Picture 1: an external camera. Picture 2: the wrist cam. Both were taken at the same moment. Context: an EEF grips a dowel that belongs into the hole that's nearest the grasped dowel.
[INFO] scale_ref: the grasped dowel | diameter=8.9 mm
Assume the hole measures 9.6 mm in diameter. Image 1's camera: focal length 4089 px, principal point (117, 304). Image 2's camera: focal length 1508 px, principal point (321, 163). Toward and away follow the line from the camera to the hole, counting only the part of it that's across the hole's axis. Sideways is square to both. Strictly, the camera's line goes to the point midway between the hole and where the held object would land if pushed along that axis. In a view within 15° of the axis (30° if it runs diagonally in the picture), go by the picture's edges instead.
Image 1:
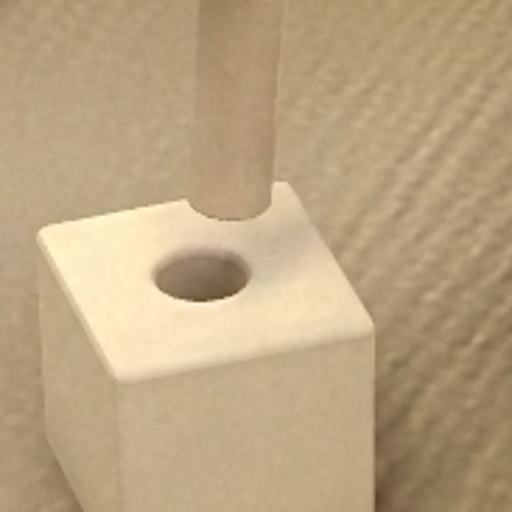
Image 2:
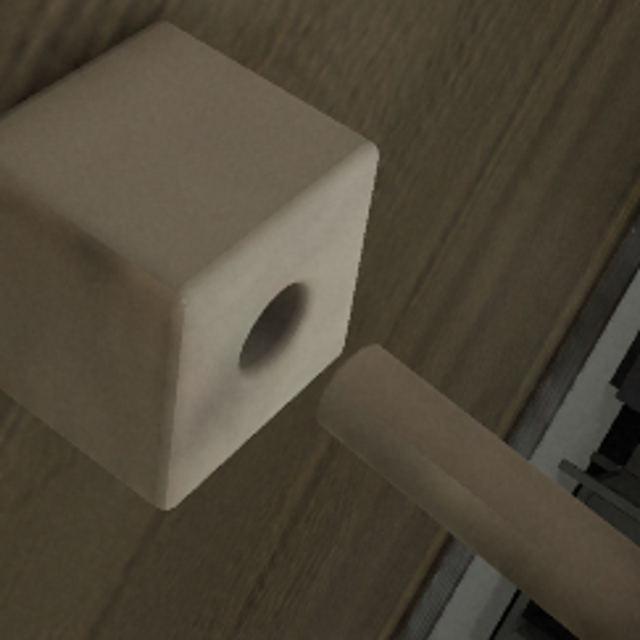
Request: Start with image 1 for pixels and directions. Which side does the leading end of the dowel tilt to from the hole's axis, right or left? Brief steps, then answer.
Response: Leading end at (228, 200)
20 mm back along its center line: (240, 30)
If it were straight, that would be at (225, 33)
The difference has a component of 15.4 px right
At about 9.91 px/mm, that's 15.4 / 9.91 = 1.6 mm
Its tail end leans asin(1.6 / 20) = 5° that way, so its leading end points left
So: Left

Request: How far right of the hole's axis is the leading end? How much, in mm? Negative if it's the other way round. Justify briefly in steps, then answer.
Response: Leading end at (228, 200), hole at (201, 271)
Gap along the axis ≈ 9.8 mm
Pushed straight in, it lands at (230, 279)
Its miss has a component of 28.4 px right
Scale that way ≈ 9.51 px/mm
Offset = 28.4 / 9.51 = 3.0 mm
So: 3.0

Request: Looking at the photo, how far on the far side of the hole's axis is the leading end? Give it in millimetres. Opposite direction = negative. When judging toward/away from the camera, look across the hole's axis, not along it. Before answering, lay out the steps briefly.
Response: Image 1: leading end at (228, 200), hole at (201, 271)
Image 2: leading end at (347, 382), hole at (277, 331)
Let g be the gap along the axis, d the offset away from image 1's camera, and s the offset to the right in image 1
s ≈ 3.0 mm
In image 1 it looks 7.2 mm out along the axis: 0.83 g + 0.55 d = 7.2
In image 2 it looks 0.3 mm across the axis (down is positive): 0.82 d + 0.58 s = 0.3
Solving: g = 9.8 mm, d = -1.8 mm
So: -1.8

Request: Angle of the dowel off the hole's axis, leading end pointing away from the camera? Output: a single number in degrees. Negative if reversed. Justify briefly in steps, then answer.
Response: If it were straight, the dowel would be seen about 57° from end-on
It's seen about 60° from end-on
Its tail end leans 60 - 57 = 3° away from the camera, so its leading end points toward the camera
So: -3
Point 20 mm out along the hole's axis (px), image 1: (197, 108)
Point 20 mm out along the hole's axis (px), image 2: (449, 447)
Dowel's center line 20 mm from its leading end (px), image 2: (520, 521)
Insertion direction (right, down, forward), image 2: [-0.79, -0.47, 0.40]
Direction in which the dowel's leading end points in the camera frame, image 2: [-0.73, -0.52, 0.44]
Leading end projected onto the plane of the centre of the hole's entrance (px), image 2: (264, 326)

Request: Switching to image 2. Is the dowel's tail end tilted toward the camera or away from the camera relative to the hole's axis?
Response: Toward

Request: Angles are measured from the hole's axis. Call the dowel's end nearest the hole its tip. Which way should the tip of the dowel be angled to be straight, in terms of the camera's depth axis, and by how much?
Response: Toward the camera, 2°

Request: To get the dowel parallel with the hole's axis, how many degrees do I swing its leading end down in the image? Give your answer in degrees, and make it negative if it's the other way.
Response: 4

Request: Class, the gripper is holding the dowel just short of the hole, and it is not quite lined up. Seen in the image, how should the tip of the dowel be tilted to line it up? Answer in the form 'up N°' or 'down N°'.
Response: down 4°
